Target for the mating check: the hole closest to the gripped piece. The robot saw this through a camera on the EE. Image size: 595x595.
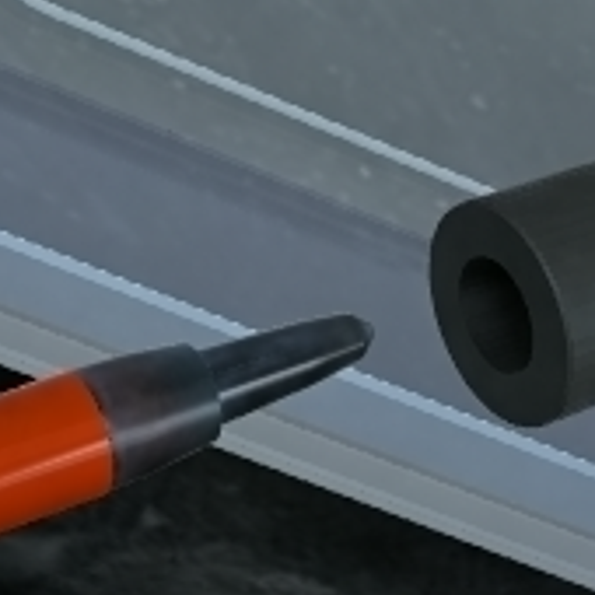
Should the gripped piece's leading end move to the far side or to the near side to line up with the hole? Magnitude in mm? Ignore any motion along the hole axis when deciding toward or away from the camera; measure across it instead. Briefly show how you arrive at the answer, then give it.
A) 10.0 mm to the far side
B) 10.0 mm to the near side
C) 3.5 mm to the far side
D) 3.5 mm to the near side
Leading end at [370, 329], hole at [495, 315]
Gap along the axis ≈ 18.3 mm
Pushed straight in, it lands at [500, 284]
Its miss has a component of 15.6 px to the near side
Scale that way ≈ 4.47 px/mm
Offset = 15.6 / 4.47 = 3.5 mm
So: C

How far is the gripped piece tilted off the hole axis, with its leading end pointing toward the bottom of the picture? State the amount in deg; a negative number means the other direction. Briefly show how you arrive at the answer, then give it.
Leading end at [370, 329]
30 mm back along its center line: [136, 413]
If it were straight, that would be at [133, 410]
The difference has a component of 4.2 px toward the bottom of the picture
At about 9.6 px/mm, that's 4.2 / 9.6 = 0.4 mm
Its rear end leans asin(0.4 / 30) = 1° that way, so its leading end points toward the top of the picture
So: -1

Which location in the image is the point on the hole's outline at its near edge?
[526, 305]

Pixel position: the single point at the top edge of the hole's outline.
[474, 257]

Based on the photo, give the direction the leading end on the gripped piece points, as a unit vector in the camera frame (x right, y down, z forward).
[0.85, -0.22, 0.48]

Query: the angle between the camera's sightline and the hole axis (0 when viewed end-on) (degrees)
58

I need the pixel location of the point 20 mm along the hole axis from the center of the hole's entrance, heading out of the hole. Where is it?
[353, 365]
